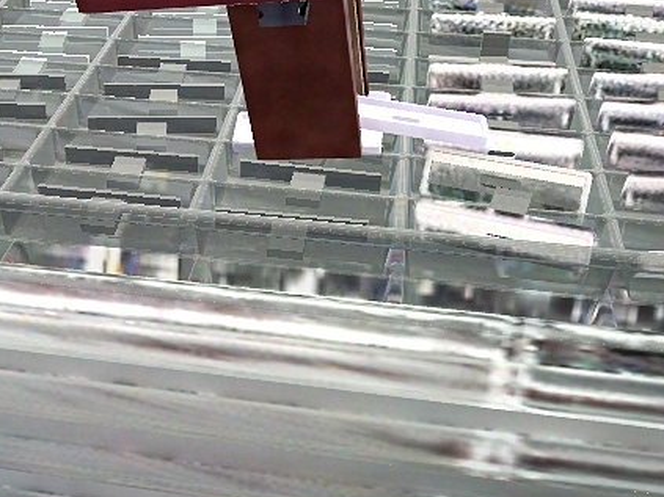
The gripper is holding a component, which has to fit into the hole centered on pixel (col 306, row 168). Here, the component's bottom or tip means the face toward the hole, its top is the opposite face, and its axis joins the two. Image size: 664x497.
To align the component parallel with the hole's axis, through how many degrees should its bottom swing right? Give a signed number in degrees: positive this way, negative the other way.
6.4
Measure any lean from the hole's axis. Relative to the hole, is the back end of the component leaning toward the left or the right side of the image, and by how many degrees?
Toward the right side, 6.4 degrees
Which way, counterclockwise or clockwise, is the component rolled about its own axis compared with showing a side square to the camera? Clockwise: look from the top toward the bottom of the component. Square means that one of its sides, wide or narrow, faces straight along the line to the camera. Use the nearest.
Counterclockwise
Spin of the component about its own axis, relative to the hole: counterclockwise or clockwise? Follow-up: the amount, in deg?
2.0° counterclockwise
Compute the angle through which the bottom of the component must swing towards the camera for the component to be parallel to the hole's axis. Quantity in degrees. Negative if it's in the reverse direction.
1.2
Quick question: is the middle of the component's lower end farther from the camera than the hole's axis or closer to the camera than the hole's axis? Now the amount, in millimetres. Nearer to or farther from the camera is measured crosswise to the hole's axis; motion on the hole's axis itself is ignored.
5.4 mm farther
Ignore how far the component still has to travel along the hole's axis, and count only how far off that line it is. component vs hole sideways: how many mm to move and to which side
21.2 mm, left
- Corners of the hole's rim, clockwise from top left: [224, 142], [398, 156], [395, 195], [210, 179]
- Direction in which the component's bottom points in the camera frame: [-0.09, 0.86, 0.51]
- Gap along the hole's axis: 9.9 mm
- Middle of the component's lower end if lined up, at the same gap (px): [308, 128]
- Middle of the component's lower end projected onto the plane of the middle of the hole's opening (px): [400, 165]
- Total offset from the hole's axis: 21.8 mm
